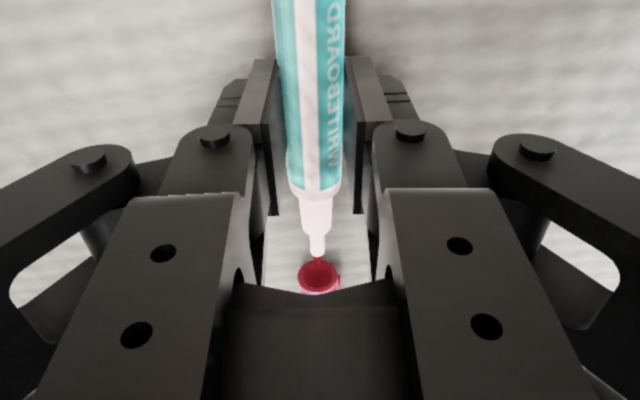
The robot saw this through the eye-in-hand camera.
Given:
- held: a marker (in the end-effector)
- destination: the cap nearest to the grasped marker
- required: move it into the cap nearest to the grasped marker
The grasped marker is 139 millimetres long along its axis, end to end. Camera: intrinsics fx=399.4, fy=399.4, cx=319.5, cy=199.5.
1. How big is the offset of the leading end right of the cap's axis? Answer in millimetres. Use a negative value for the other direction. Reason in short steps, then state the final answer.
Leading end at (317, 259), cap at (317, 274)
Gap along the axis ≈ 7.2 mm
Pushed straight in, it lands at (318, 271)
Its miss has a component of 1.1 px right
Scale that way ≈ 2.6 px/mm
Offset = 1.1 / 2.6 = 0.4 mm
Answer: 0.4
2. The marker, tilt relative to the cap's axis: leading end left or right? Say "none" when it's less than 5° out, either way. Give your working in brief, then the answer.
Leading end at (317, 259)
50 mm back along its center line: (313, 151)
If it were straight, that would be at (312, 150)
The difference has a component of 1.5 px right
At about 3.48 px/mm, that's 1.5 / 3.48 = 0.4 mm
Its back end leans asin(0.4 / 50) = 0° that way
Answer: none
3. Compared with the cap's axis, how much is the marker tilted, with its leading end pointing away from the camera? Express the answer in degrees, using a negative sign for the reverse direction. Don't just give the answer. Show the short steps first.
Leading end at (317, 259)
50 mm back along its center line: (313, 151)
If it were straight, that would be at (312, 150)
The difference has a component of 0.5 px toward the camera
At about 2.07 px/mm, that's 0.5 / 2.07 = 0.2 mm
Its back end leans asin(0.2 / 50) = 0° that way
Answer: 0
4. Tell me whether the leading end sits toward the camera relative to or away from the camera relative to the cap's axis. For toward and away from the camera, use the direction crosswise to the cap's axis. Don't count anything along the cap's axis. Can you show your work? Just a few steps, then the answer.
Leading end at (317, 259), cap at (317, 274)
Gap along the axis ≈ 7.2 mm
Pushed straight in, it lands at (318, 271)
Its miss has a component of 3.5 px away from the camera
Scale that way ≈ 2.13 px/mm
Offset = 3.5 / 2.13 = 1.6 mm
Answer: Away
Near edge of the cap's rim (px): (318, 287)
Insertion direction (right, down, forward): [0.03, 0.73, 0.68]
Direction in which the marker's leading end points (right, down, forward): [0.02, 0.73, 0.69]
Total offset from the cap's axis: 1.7 mm
